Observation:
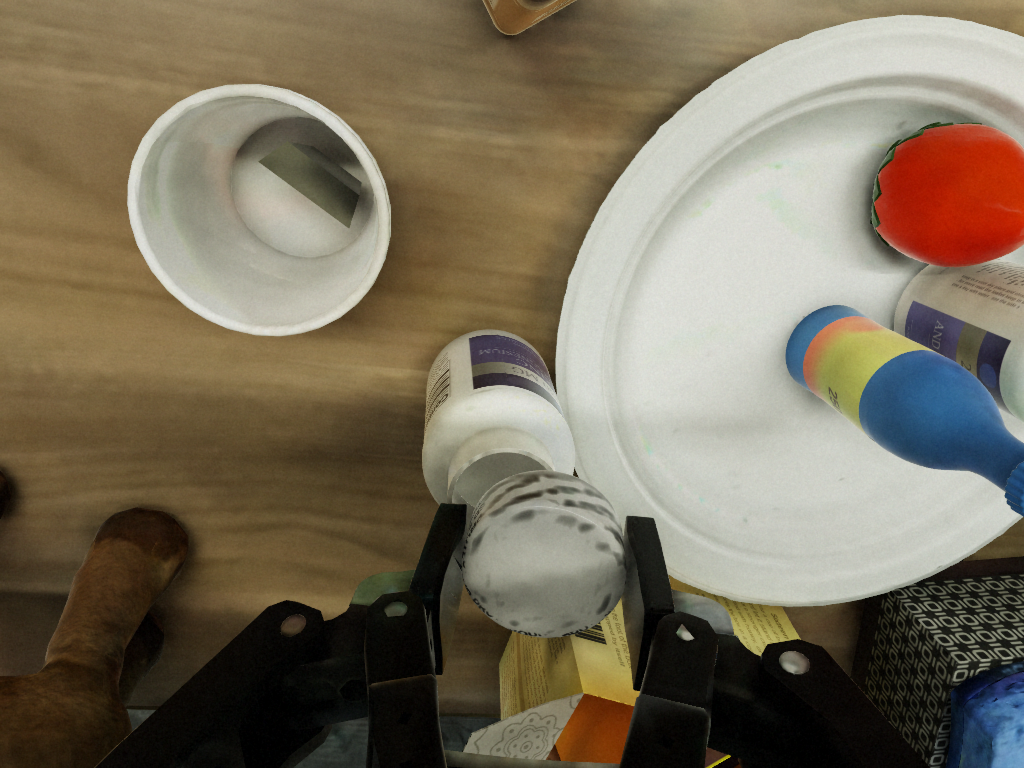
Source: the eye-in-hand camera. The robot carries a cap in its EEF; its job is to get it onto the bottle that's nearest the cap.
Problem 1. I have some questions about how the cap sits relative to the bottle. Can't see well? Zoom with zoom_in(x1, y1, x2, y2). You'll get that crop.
zoom_in(400, 400, 700, 700)
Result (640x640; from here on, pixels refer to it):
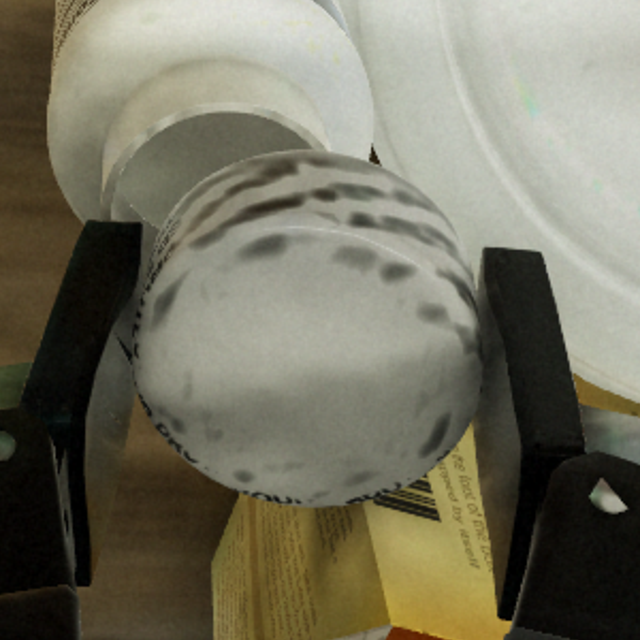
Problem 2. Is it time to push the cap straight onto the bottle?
Not yet. Tilt the cap's tail end 10° to the right, pivoting on its leading end. Shift the cap 9 mm to the left and 4 mm toward the viewer. Then push it straight on.
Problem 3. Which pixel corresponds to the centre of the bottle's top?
(223, 212)
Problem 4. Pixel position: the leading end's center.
(310, 283)
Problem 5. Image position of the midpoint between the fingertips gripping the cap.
(308, 291)
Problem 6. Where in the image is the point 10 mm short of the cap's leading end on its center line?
(306, 333)
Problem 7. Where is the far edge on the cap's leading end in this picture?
(332, 413)
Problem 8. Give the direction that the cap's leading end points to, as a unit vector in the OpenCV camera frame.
[0.09, -0.38, 0.92]
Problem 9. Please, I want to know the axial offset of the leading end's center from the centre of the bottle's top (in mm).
12
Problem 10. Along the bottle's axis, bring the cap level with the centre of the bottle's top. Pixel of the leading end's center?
(298, 227)
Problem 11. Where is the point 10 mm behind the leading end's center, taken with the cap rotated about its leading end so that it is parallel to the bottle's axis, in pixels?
(322, 333)
